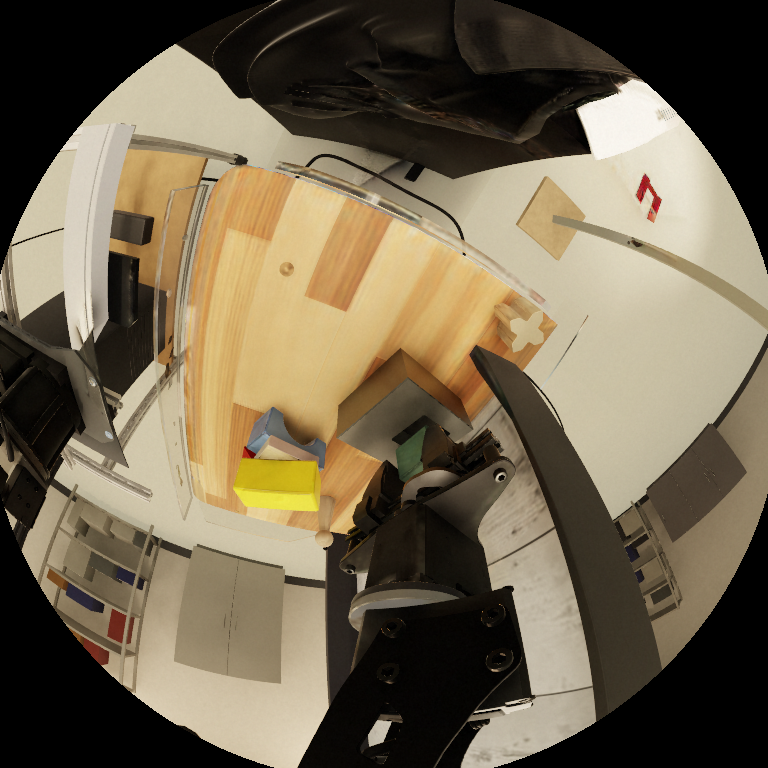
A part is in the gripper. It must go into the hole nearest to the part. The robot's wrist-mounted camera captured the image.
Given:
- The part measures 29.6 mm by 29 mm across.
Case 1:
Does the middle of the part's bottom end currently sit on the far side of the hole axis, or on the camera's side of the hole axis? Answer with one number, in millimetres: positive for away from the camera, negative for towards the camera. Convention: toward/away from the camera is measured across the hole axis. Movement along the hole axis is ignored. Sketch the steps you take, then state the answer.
Leading end at (423,447), hole at (421,436)
Gap along the axis ≈ 6.3 mm
Pushed straight in, it lands at (422,441)
Its miss has a component of 4.3 px away from the camera
Scale that way ≈ 0.89 px/mm
Offset = 4.3 / 0.89 = 4.8 mm
Answer: 4.8
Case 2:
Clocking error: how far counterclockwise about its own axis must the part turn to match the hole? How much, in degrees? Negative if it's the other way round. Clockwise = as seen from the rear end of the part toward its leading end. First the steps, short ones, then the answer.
Across its leading end, its midline runs from (408,459) to (439,434)
Matched to the hole, that would run from (408,460) to (439,434)
So it's rolled about 1° clockwise
Answer: 1
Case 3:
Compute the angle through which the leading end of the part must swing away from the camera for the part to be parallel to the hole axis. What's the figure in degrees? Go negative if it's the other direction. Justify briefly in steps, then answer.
Leading end at (423,447)
10 mm back along its center line: (426,456)
If it were straight, that would be at (426,458)
The difference has a component of 1.7 px towards the camera
At about 0.85 px/mm, that's 1.7 / 0.85 = 2.0 mm
Its rear end leans asin(2.0 / 10) = 12° that way, so its leading end points away from the camera
Answer: -12
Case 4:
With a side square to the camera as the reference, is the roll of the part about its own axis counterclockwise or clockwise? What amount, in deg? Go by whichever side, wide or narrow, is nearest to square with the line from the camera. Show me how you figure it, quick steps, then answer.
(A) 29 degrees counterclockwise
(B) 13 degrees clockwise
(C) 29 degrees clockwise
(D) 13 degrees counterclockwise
Across its leading end, its midline runs from (408,459) to (439,434)
Square to the camera, that would run from (403,453) to (443,441)
So it's rolled about 29° counterclockwise
Answer: A
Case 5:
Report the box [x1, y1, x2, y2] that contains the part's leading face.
[394, 423, 451, 469]
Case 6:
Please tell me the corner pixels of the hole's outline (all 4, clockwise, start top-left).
(390,439), (424,414), (451,433), (419,455)
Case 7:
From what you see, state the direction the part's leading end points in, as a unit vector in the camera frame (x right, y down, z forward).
[-0.06, -0.43, 0.90]
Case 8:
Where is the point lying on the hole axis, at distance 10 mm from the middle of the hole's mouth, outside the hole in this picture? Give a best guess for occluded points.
(423,447)
